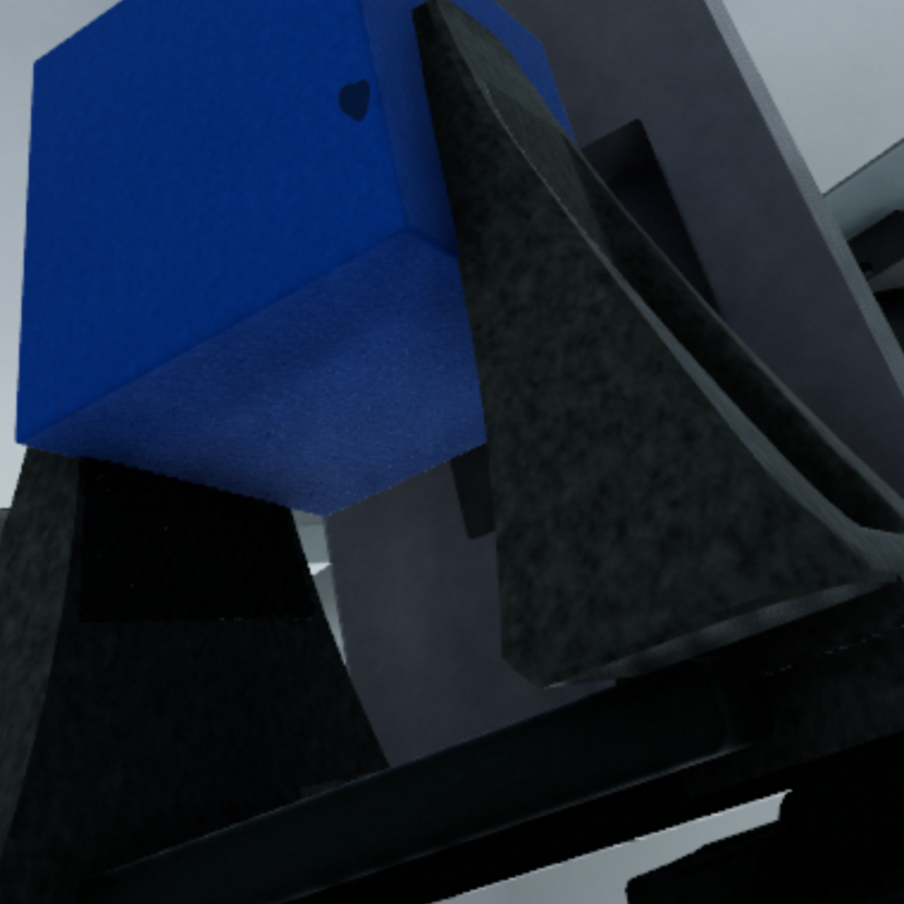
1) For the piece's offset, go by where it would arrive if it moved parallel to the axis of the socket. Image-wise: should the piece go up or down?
Up
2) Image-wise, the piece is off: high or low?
Low
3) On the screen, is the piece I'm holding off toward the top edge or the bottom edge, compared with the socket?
bottom
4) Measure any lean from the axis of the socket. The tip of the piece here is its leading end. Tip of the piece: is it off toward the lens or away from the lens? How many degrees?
Toward the lens, 3.4°
